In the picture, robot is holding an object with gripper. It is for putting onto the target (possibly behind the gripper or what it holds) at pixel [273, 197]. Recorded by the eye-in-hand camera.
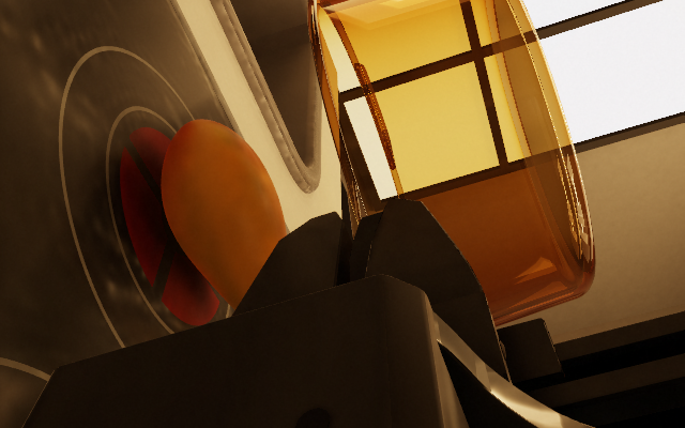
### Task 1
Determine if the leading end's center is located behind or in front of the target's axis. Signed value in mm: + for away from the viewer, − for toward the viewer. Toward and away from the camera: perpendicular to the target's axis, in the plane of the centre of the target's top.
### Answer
-1.6

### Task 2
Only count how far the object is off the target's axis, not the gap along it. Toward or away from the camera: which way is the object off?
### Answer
Toward the camera

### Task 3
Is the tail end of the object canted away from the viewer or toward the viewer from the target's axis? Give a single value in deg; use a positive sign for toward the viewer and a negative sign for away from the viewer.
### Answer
0.3

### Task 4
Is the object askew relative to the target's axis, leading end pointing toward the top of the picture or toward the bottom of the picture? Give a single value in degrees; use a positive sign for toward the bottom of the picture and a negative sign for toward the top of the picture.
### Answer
1.0
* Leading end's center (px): (374, 175)
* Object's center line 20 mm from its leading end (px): (458, 148)
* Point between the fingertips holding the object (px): (371, 254)
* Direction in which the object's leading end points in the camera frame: [-0.94, 0.29, 0.18]
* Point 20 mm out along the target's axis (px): (352, 173)

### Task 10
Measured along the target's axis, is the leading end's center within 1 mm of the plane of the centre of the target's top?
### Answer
No
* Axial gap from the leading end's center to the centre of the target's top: 24.9 mm
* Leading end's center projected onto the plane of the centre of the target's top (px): (273, 204)
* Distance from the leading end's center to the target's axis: 2.4 mm
